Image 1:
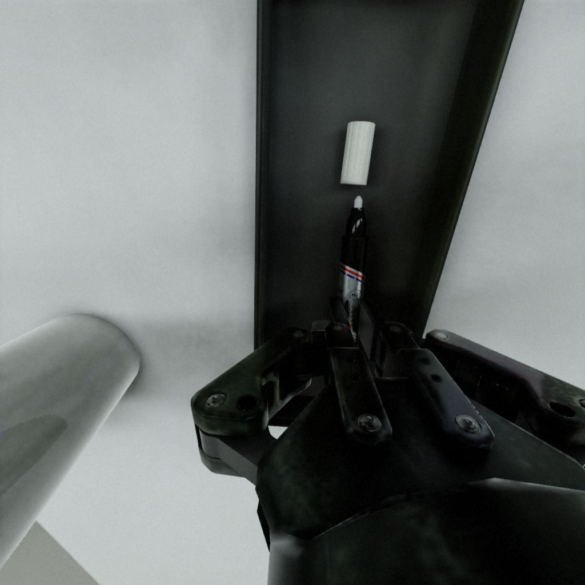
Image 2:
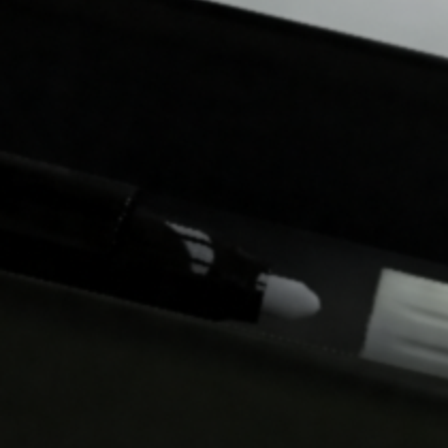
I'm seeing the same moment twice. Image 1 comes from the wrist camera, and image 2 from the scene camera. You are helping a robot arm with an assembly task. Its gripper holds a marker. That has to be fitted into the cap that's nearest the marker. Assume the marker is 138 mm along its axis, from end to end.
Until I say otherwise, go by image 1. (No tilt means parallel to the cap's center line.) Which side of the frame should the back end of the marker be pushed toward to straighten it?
Left
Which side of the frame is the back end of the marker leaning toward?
Right
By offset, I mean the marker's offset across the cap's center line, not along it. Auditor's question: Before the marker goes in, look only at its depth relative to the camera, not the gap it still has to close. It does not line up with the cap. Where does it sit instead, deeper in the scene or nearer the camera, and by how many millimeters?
Nearer the camera, 2.0 mm
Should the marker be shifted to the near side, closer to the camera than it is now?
No
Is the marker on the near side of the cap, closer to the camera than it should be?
Yes
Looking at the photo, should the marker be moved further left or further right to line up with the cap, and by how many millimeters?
Further left, 3.8 mm
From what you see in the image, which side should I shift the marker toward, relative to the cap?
The left
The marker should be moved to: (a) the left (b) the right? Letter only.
a
